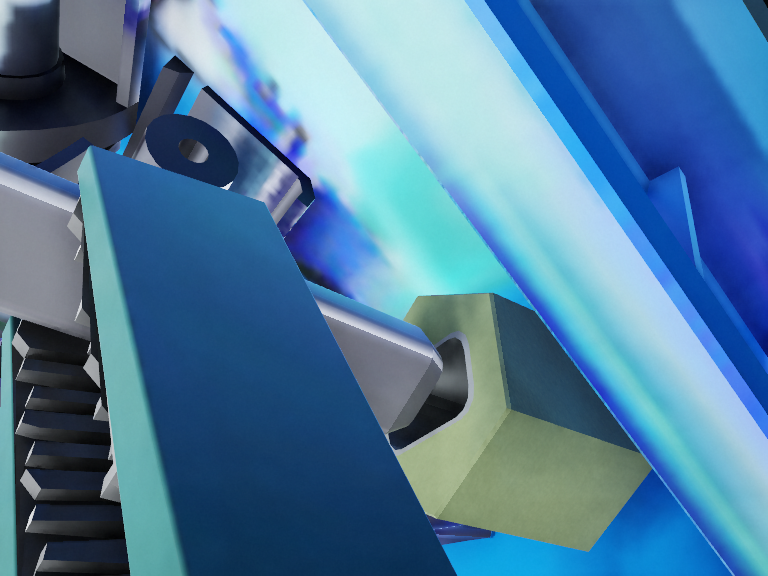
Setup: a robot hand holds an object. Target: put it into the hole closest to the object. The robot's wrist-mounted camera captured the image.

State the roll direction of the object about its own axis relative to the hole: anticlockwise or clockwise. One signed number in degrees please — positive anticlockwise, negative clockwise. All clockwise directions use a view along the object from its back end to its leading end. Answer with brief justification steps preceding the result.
Across its leading end, its midline runs from (394, 424) to (440, 349)
Matched to the hole, that would run from (390, 405) to (446, 367)
So it's rolled about 32° anticlockwise
Final answer: 32
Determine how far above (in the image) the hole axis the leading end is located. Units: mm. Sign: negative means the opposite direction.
0.7
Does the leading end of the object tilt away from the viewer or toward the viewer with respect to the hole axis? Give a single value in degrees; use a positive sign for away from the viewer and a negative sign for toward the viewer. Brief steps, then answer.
Leading end at (417, 387)
50 mm back along its center line: (124, 278)
If it were straight, that would be at (122, 289)
The difference has a component of 2.2 px away from the viewer
At about 1.35 px/mm, that's 2.2 / 1.35 = 1.6 mm
Its back end leans asin(1.6 / 50) = 2° that way, so its leading end points toward the viewer
Final answer: -2
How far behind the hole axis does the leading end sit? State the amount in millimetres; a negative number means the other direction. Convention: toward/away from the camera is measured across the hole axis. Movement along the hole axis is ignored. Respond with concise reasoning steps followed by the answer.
Leading end at (417, 387), hole at (424, 394)
Gap along the axis ≈ 3.1 mm
Pushed straight in, it lands at (431, 392)
Its miss has a component of 5.7 px toward the viewer
Scale that way ≈ 3.4 px/mm
Offset = 5.7 / 3.4 = 1.7 mm
Final answer: -1.7
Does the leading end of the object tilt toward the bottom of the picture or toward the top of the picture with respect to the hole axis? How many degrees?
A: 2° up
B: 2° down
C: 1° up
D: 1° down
B
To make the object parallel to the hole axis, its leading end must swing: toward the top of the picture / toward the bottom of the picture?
Up
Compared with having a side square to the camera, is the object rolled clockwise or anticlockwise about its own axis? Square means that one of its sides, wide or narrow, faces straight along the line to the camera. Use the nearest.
Clockwise
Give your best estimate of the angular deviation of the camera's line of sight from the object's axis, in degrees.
58
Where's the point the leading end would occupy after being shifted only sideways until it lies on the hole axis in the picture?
(410, 389)
